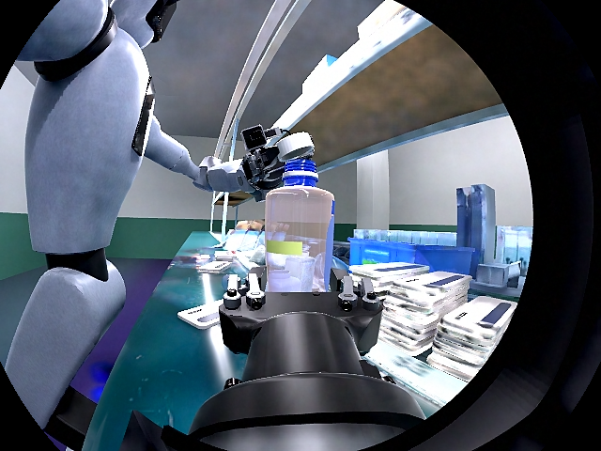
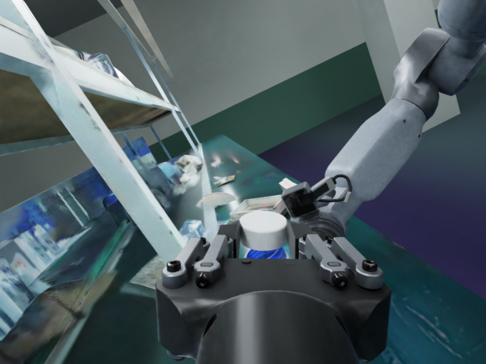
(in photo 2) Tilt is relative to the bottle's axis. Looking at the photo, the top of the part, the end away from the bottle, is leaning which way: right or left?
right
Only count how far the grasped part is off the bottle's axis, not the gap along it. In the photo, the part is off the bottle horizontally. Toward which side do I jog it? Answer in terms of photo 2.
The left side
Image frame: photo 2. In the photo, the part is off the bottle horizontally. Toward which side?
The right side
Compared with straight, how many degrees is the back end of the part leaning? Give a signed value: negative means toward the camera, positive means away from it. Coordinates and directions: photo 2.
-7°
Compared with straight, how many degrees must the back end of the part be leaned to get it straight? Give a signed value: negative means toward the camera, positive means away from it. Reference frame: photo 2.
+7°
